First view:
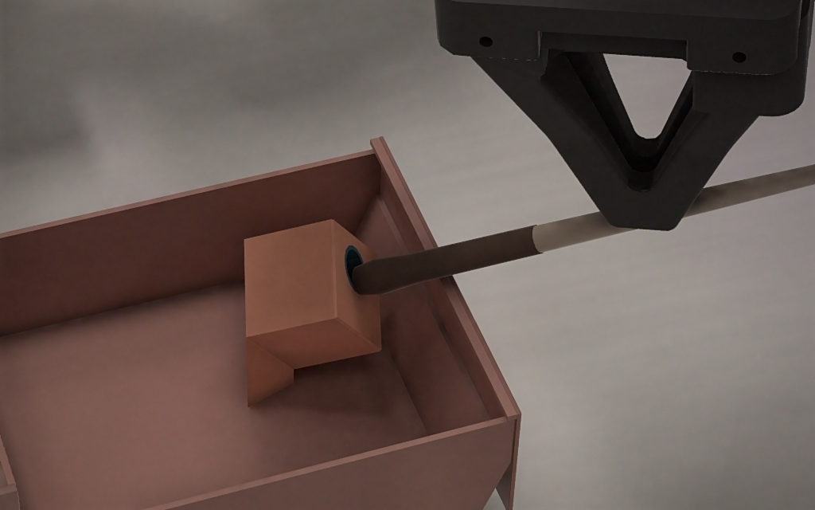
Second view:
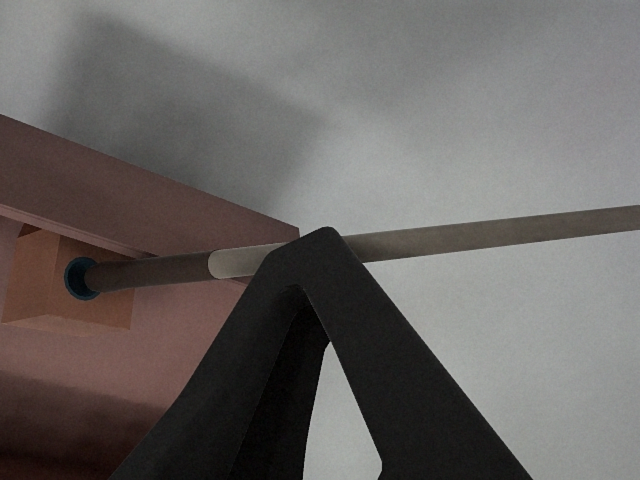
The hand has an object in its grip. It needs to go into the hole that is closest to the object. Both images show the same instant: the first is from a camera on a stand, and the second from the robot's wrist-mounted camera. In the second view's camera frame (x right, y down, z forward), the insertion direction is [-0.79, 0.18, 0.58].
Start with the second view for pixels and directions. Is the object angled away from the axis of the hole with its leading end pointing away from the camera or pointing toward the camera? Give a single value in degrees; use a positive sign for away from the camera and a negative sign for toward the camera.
1

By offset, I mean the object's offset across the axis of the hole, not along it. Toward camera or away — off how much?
2.8 mm away from the camera.

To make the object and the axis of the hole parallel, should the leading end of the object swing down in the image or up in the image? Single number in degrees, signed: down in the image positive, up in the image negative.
4

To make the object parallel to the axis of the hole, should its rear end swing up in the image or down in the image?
Up

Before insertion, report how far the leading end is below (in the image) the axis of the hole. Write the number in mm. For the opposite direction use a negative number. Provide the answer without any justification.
0.6
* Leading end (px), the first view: [359, 281]
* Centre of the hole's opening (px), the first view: [355, 269]
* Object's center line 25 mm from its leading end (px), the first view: [456, 258]
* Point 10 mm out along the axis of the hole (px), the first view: [395, 260]
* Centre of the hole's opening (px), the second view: [84, 278]
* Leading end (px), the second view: [96, 278]
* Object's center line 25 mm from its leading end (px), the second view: [157, 271]
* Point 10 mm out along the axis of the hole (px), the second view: [107, 272]
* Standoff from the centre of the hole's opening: 0.6 mm
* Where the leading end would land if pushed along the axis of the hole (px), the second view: [94, 278]
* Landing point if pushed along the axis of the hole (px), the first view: [357, 281]

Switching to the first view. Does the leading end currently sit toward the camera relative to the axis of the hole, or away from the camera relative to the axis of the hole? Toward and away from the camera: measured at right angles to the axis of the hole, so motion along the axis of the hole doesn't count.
Toward
